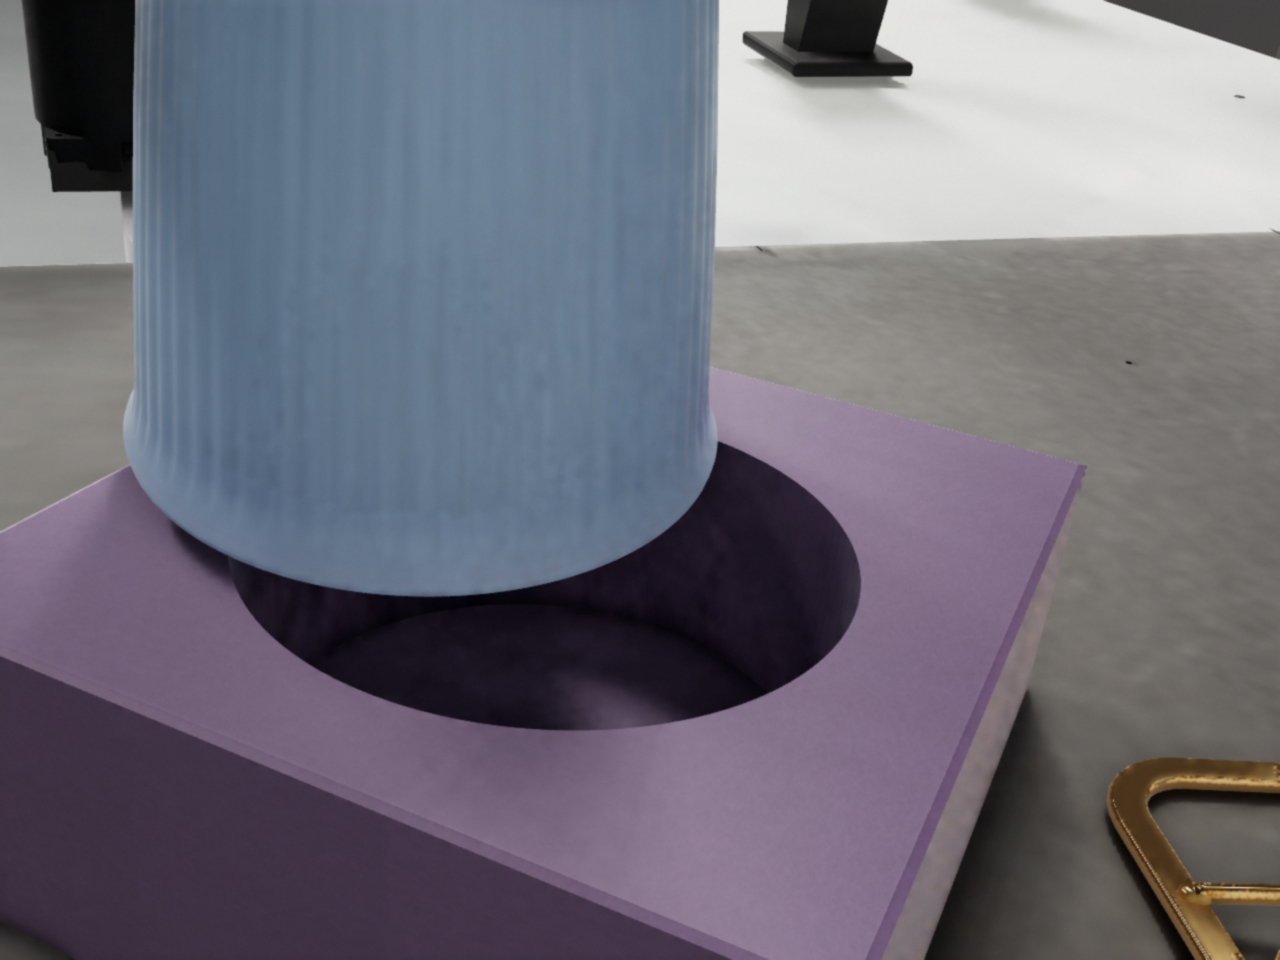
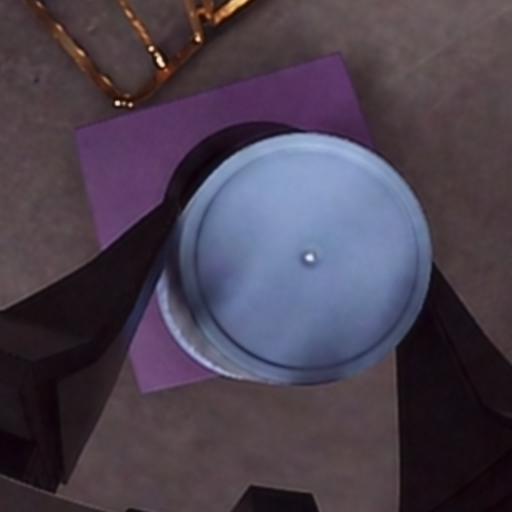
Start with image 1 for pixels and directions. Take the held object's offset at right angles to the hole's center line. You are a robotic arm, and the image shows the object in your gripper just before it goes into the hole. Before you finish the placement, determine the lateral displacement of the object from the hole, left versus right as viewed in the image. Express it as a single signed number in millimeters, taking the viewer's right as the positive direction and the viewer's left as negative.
-17.9 mm
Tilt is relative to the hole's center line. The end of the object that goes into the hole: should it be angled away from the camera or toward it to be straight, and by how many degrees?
Toward the camera, 6°
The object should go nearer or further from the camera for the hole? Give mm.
Nearer, 18.9 mm.
